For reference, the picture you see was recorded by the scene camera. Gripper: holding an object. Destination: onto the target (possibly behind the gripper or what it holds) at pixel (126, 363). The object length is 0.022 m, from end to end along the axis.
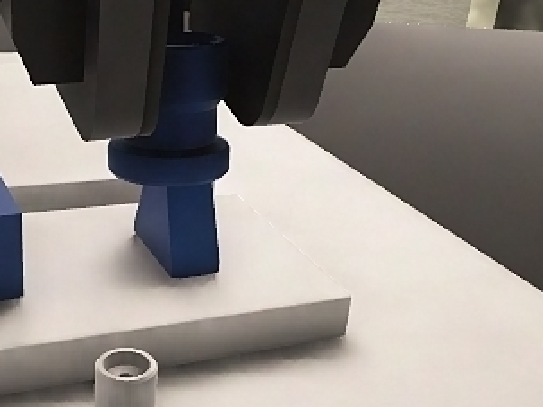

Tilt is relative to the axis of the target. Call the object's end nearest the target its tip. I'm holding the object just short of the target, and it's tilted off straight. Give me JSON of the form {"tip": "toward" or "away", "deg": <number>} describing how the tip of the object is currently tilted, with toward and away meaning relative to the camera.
{"tip": "toward", "deg": 4}
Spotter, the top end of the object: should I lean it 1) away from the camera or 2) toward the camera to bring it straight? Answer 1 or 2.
2
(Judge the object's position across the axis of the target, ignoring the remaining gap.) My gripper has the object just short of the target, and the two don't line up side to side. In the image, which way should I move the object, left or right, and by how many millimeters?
Left, 4.2 mm
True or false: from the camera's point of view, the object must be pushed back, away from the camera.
False
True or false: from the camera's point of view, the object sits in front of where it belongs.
False
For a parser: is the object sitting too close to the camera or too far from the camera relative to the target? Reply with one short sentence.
It is too far from the camera.
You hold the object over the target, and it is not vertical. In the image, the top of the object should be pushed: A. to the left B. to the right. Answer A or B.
B
